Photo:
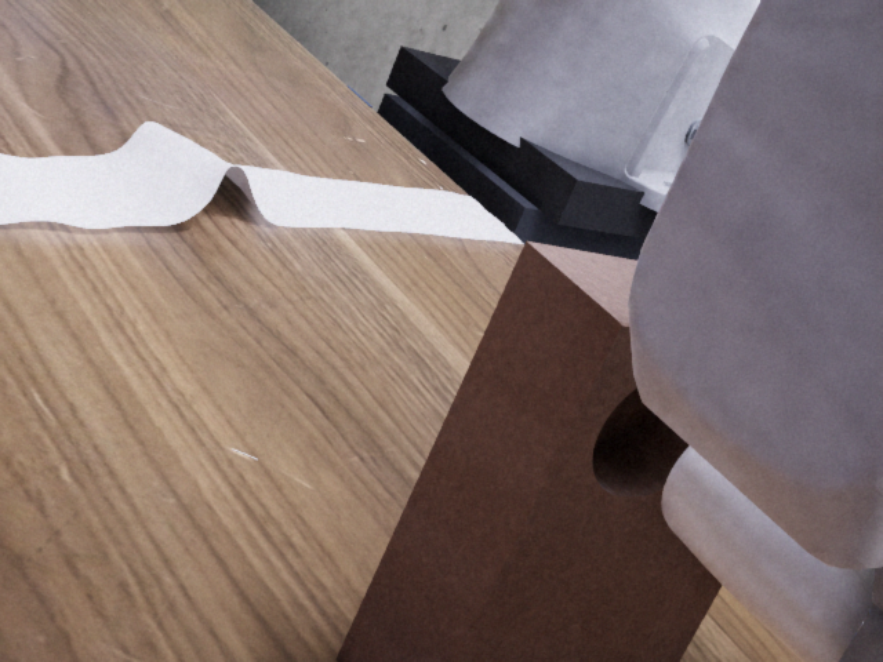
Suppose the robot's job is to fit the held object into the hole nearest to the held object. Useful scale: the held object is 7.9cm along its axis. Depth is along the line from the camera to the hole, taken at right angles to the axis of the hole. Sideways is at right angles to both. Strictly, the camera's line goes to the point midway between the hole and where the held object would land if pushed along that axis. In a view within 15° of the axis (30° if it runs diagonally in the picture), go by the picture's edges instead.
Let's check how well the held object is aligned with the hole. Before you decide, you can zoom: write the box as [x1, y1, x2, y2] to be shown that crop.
[413, 170, 883, 640]
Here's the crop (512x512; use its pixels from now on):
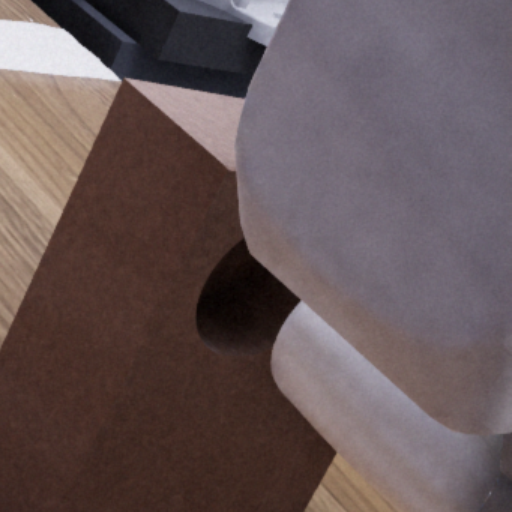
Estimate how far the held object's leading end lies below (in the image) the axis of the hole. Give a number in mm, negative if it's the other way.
-3
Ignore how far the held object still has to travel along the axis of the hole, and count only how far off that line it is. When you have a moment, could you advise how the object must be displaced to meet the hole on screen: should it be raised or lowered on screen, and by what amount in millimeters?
Lowered, 3 mm
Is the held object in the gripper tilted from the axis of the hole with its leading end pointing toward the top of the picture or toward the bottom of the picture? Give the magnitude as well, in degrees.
Up, 0.7°
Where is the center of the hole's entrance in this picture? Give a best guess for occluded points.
[270, 288]
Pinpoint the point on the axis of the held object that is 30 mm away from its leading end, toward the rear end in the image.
[460, 442]
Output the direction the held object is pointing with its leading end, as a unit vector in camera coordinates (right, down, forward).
[-0.49, -0.52, 0.70]
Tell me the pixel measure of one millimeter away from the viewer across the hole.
3.3
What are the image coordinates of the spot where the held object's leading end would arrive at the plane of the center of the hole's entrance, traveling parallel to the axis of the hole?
[278, 272]
